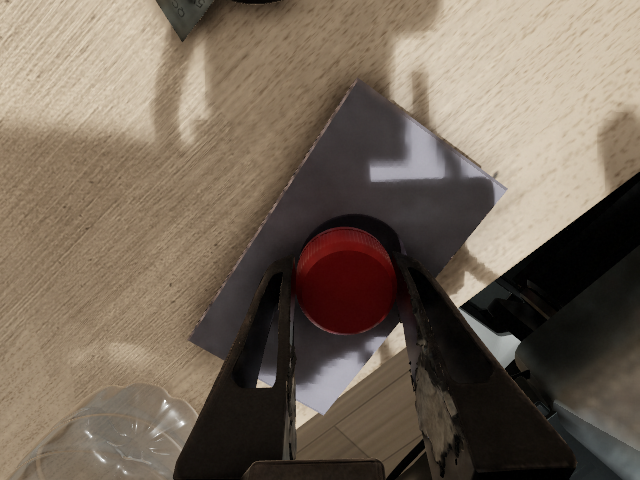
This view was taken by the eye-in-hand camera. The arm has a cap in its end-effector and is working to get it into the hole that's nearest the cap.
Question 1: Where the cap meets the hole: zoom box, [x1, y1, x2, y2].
[200, 130, 460, 390]
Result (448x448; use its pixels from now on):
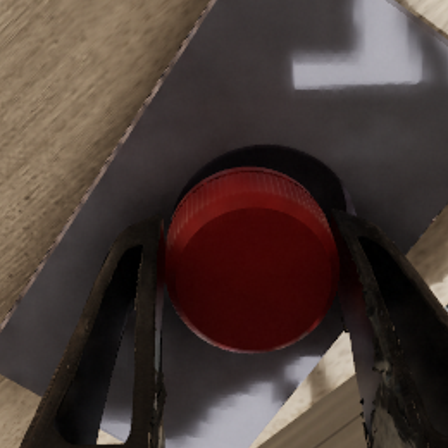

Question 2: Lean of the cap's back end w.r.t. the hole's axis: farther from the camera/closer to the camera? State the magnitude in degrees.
0°
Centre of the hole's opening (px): (263, 236)
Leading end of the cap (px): (247, 243)
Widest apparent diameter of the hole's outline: 189 px
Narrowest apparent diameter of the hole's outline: 175 px
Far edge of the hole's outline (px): (279, 319)
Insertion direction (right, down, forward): [0.00, -0.29, 0.96]
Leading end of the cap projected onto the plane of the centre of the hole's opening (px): (247, 240)
